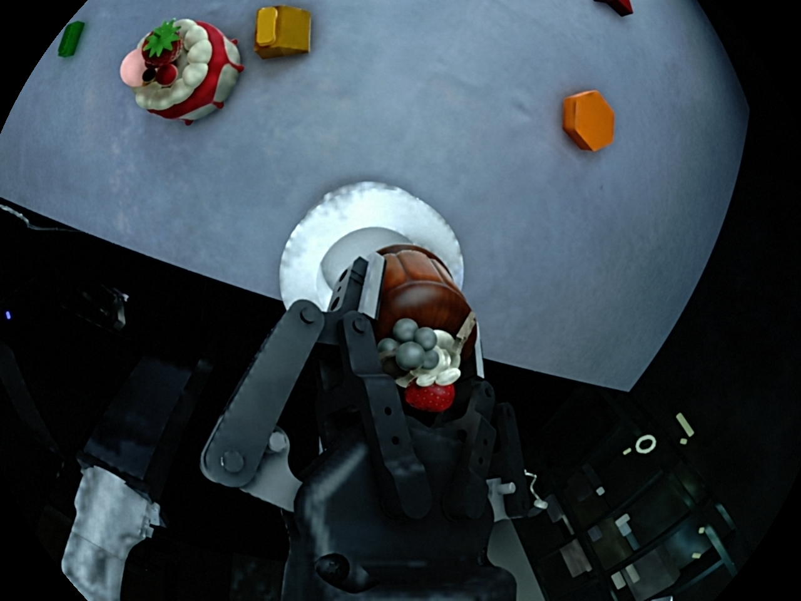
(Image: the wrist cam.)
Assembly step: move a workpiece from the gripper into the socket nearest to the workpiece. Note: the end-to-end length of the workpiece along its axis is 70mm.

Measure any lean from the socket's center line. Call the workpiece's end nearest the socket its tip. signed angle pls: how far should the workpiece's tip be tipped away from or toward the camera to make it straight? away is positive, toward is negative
-2°

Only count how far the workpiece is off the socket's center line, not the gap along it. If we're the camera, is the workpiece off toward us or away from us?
away from us

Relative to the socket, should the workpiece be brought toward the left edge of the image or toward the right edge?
It should be brought toward the left edge.

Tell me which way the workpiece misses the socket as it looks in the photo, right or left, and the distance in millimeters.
Right, 12.1 millimeters

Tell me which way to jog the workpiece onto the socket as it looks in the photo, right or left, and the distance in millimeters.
Left, 12.1 millimeters

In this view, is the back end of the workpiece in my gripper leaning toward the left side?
No
